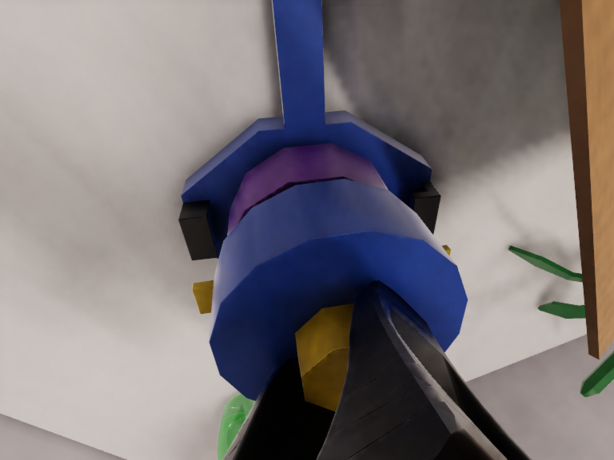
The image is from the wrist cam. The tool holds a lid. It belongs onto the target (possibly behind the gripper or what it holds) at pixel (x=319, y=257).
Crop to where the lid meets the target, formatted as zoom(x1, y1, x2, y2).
zoom(170, 50, 510, 390)
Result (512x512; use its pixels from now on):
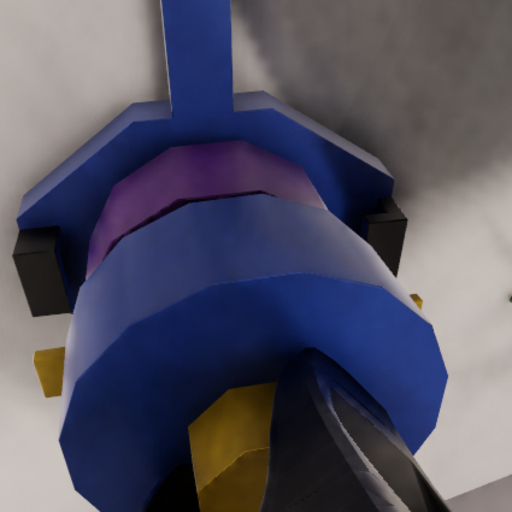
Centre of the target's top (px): [225, 312]
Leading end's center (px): [232, 339]
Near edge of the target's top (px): [200, 194]
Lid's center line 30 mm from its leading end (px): [265, 450]
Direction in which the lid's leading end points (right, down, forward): [-0.15, -0.55, 0.82]
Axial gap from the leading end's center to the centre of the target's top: 6.4 mm
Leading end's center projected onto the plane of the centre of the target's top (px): [228, 320]
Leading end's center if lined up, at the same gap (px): [229, 331]

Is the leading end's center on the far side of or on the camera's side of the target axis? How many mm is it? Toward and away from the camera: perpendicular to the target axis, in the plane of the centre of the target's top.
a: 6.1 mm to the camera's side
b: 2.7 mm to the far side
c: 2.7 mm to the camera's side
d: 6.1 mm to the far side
b

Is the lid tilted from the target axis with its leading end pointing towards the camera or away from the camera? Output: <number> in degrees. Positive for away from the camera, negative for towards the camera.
+3

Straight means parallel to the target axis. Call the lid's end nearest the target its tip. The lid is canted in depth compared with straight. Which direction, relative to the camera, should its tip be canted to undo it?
Toward the camera

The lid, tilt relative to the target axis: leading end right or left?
Left

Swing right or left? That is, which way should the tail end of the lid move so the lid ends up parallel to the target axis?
Left
